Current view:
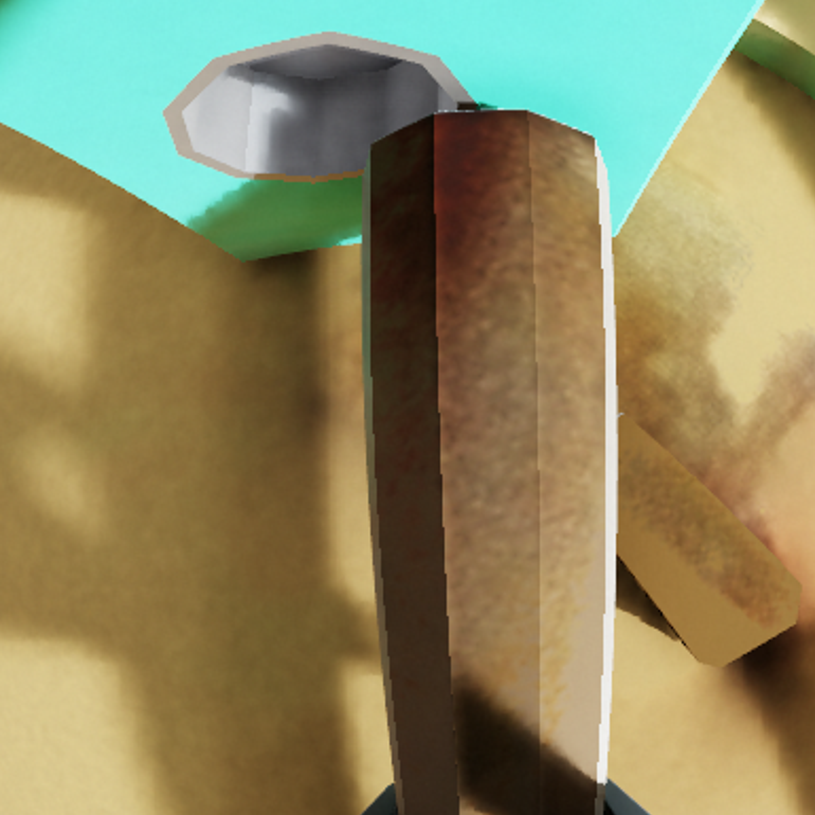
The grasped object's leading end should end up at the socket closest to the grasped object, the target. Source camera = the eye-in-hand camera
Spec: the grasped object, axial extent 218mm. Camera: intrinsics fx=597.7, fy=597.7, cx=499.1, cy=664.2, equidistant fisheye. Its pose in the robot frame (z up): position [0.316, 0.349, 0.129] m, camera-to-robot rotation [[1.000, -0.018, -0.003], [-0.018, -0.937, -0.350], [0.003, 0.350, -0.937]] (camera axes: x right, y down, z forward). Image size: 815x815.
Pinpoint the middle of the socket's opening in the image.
[318, 121]
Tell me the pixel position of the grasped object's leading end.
[483, 164]
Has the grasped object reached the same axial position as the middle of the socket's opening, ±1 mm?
no
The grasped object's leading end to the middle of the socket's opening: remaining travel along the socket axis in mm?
3.8 mm
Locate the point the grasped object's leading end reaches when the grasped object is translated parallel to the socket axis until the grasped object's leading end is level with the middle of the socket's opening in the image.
[483, 144]
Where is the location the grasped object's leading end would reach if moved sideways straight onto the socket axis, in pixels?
[317, 143]
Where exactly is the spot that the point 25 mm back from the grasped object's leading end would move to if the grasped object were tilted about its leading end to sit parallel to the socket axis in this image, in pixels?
[486, 315]
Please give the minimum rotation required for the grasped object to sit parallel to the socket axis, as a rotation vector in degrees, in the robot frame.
[0, 0, 0]
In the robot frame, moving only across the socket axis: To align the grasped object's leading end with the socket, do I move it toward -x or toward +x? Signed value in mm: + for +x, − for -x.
-21.5
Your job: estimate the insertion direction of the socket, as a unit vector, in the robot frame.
[0.00, 1.00, 0.00]
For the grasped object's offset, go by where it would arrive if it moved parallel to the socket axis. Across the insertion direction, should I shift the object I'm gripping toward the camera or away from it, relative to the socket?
I should shift it toward the camera.
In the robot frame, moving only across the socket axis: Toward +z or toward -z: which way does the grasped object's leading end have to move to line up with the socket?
+z
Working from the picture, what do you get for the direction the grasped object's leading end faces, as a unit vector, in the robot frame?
[-0.01, 1.00, -0.01]
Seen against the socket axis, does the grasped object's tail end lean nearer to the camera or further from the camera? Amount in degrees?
0.4° nearer
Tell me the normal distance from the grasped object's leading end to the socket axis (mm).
24.6
